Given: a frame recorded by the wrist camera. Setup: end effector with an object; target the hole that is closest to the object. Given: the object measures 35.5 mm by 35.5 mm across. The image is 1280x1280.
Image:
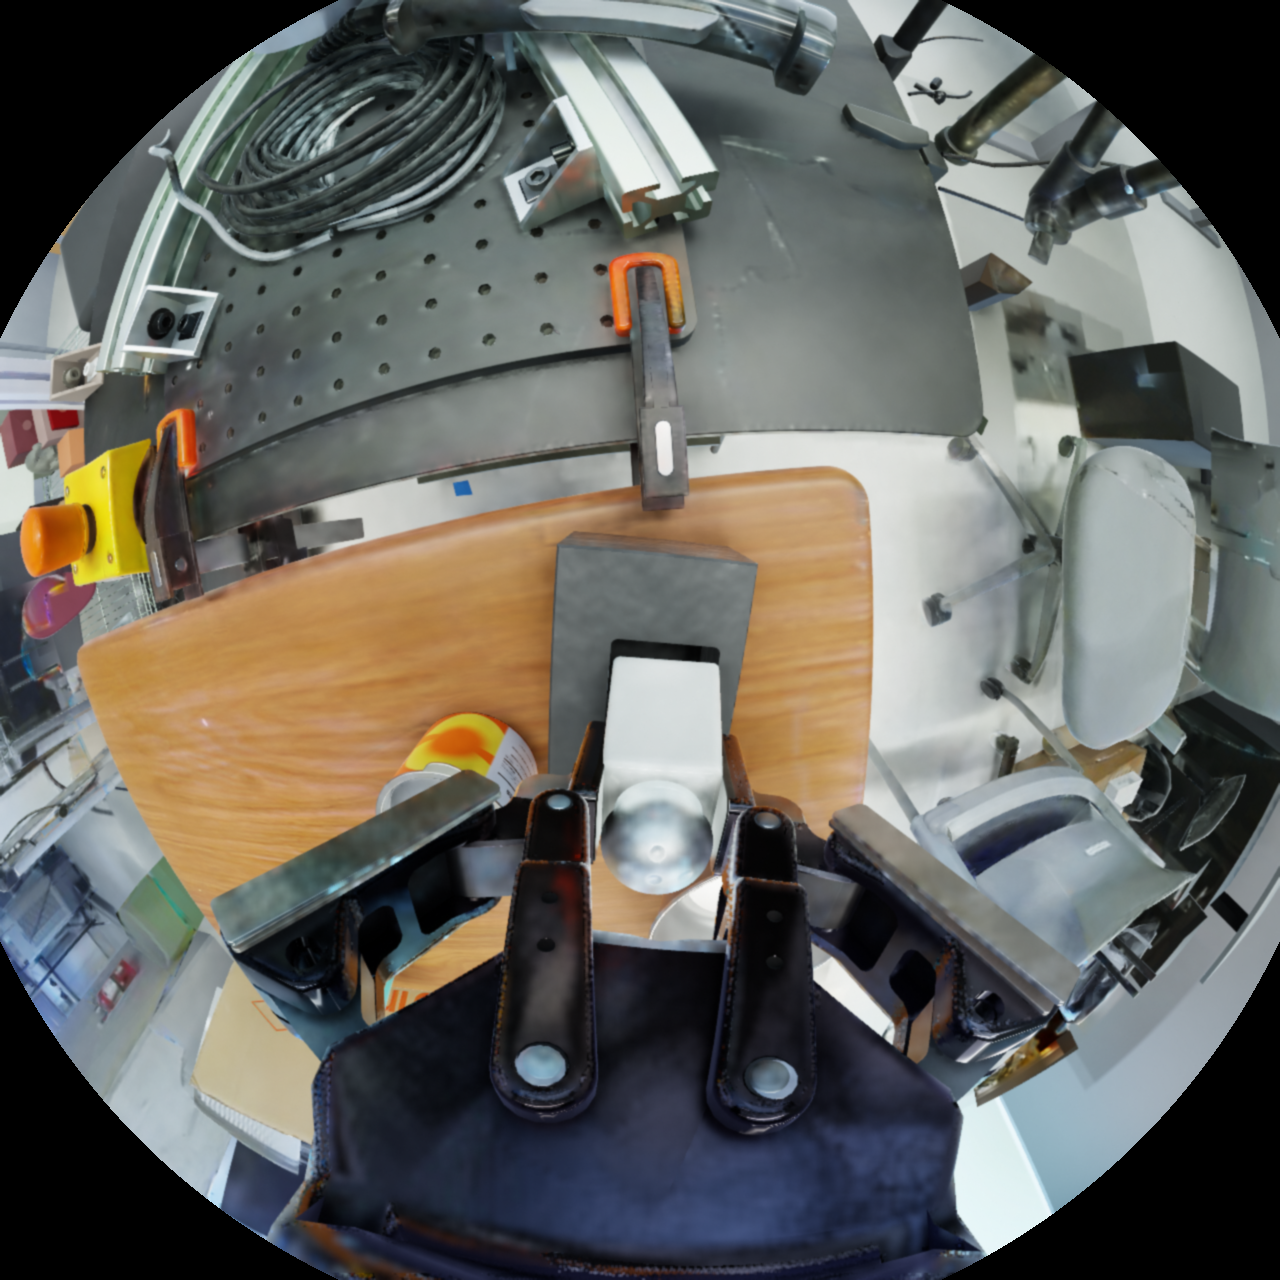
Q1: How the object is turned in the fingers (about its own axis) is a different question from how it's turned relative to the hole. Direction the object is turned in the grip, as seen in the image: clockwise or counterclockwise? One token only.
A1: counterclockwise

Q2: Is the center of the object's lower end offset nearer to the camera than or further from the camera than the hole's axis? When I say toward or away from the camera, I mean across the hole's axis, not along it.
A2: further

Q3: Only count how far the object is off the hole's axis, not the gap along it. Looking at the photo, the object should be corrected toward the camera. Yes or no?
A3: Yes

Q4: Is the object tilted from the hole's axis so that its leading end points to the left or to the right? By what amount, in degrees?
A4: right, 6°

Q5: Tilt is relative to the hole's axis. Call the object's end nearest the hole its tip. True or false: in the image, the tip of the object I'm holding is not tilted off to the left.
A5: True

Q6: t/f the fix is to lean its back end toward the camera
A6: true

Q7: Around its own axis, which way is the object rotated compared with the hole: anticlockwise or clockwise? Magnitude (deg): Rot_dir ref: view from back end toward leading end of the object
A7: anticlockwise, 3°

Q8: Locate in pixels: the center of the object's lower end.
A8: (663, 705)

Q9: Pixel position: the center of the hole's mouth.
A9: (660, 694)

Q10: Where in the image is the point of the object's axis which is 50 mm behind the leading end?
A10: (658, 796)

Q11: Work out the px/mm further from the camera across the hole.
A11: 2.6

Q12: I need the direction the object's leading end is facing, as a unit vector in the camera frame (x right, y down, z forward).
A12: [0.06, -0.36, 0.93]

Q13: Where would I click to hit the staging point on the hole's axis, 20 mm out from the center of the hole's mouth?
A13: (664, 719)

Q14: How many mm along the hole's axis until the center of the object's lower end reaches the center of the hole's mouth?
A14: 3.8 mm

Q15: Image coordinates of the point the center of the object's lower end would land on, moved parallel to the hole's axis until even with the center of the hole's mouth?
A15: (662, 700)
